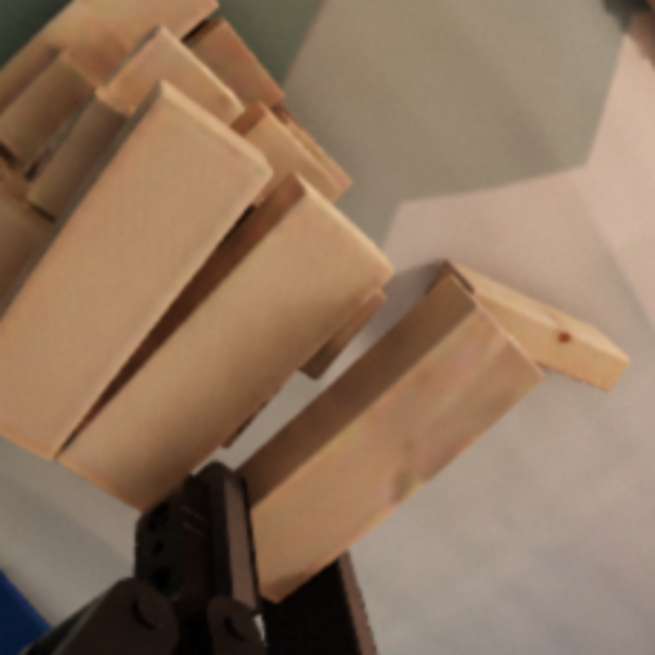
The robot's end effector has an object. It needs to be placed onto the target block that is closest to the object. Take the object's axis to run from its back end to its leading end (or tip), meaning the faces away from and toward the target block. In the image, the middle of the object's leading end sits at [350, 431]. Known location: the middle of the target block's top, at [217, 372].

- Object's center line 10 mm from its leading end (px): [362, 460]
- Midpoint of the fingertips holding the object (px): [253, 547]
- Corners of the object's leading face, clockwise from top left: [184, 511], [448, 271], [516, 341], [266, 559]
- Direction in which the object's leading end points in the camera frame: [-0.19, -0.37, 0.91]
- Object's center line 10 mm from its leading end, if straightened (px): [362, 459]
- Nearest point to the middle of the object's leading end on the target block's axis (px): [218, 375]
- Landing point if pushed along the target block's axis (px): [348, 428]
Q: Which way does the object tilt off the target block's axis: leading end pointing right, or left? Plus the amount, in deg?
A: 0°
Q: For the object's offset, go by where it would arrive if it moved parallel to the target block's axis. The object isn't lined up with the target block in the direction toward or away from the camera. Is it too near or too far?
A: Too far
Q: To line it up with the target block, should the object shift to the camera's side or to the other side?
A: the camera's side
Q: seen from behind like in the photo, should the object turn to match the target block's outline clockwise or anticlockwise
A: anticlockwise
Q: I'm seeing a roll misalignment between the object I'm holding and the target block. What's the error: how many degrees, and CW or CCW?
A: 2° CW
